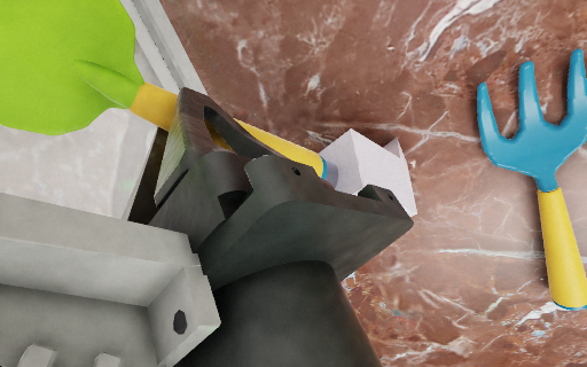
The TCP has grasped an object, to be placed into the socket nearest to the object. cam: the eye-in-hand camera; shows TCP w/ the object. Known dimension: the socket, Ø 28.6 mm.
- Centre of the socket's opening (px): (321, 182)
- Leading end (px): (312, 177)
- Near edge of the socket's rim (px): (335, 188)
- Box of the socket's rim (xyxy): [305, 160, 338, 204]
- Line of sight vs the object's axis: 53 deg
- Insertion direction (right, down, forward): [0.76, 0.32, 0.56]
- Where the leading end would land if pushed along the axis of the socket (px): (325, 183)
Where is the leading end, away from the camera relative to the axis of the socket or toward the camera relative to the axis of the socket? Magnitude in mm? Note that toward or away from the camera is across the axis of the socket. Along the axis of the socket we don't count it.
4 mm toward
